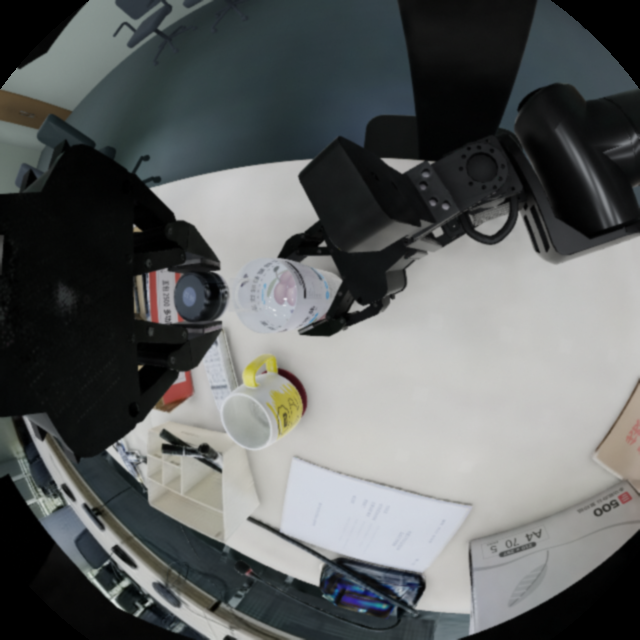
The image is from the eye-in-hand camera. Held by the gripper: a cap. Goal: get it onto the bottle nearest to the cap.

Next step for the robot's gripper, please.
Tilt the cap's back end 3 degrees to the far side, pivoting on its leading end. Shift the cap 0.8 mm toward the top of the picture and 1.7 mm to the near side. Then slide it straight on.
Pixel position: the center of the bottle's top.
(234,294)
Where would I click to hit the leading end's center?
(210,296)
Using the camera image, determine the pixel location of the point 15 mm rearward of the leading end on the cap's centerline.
(195,296)
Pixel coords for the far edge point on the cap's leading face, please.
(193,296)
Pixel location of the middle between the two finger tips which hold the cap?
(202,296)
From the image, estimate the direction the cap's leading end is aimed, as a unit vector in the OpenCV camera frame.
[0.29, -0.08, 0.95]
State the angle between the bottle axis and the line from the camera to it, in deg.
38
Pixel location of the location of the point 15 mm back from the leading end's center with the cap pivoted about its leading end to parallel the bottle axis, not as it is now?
(194,296)
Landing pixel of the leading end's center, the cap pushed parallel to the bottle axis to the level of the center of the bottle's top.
(232,296)
